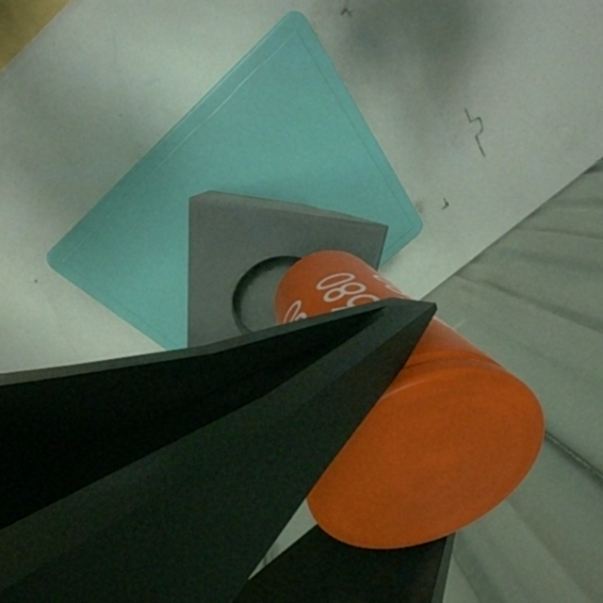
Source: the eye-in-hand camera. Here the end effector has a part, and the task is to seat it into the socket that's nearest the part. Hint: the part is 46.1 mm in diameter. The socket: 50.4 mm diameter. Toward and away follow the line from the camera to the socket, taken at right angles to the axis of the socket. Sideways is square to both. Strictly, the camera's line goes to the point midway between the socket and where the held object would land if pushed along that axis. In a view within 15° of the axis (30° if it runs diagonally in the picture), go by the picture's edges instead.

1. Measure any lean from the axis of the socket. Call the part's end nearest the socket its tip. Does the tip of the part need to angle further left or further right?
Further left
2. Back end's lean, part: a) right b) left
b
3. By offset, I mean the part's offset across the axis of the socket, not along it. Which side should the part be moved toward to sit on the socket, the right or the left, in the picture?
left
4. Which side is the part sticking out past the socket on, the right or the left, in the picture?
right
